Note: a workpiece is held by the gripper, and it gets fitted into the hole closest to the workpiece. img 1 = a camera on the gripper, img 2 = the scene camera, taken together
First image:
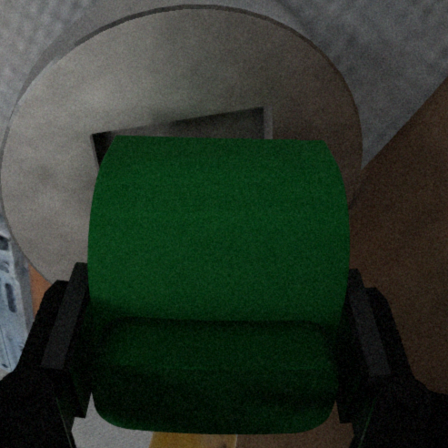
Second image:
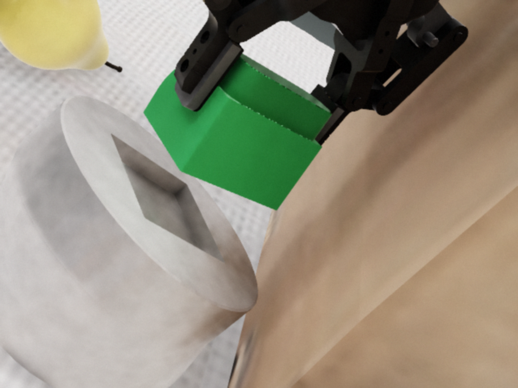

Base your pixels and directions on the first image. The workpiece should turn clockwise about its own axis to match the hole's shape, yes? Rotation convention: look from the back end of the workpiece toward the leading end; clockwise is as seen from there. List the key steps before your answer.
Across its leading end, its midline runs from (119, 225) to (314, 230)
Matched to the hole, that would run from (120, 234) to (315, 221)
So it's rolled about 6° clockwise
So: no

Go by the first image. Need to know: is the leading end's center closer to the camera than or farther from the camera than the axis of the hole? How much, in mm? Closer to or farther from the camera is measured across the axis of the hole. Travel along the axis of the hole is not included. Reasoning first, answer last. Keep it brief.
The first image: leading end at (217, 229), hole at (190, 195)
The second image: leading end at (209, 160), hole at (168, 198)
Let g be the gap along the axis, d the offset away from the first image's camera, and s the offset to the right in the first image
s ≈ 4.8 mm
In the first image it looks 12.7 mm out along the axis: 0.59 g + 0.8 d - 0.02 s = 12.7
In the second image it looks 28.7 mm out along the axis: 0.95 g - 0.18 d + 0.25 s = 28.7
Solving: g = 28.1 mm, d = -4.7 mm
So: 4.7 mm closer

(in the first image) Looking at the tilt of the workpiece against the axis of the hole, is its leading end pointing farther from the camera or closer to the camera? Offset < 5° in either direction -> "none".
farther

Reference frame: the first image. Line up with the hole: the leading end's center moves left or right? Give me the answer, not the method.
left

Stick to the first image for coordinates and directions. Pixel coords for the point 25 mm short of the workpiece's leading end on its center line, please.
(217, 278)

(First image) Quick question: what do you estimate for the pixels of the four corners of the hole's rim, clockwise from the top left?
(89, 134), (272, 104), (272, 242), (121, 271)

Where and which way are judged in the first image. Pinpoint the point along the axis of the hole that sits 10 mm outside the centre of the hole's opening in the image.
(195, 212)

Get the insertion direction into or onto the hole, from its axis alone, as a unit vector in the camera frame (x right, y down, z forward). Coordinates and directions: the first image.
[-0.20, -0.40, 0.89]

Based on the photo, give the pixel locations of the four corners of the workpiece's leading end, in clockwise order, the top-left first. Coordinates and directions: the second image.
(142, 111), (231, 152), (277, 211), (180, 171)

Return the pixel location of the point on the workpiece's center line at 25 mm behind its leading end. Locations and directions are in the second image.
(235, 121)

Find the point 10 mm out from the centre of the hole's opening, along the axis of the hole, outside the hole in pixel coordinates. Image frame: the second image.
(182, 186)

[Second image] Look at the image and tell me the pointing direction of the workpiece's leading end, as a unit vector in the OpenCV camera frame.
[-0.55, 0.79, 0.26]

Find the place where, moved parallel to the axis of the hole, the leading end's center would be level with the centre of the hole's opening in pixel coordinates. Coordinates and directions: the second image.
(170, 194)

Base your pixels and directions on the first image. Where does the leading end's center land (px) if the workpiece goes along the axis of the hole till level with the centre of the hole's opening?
(199, 181)
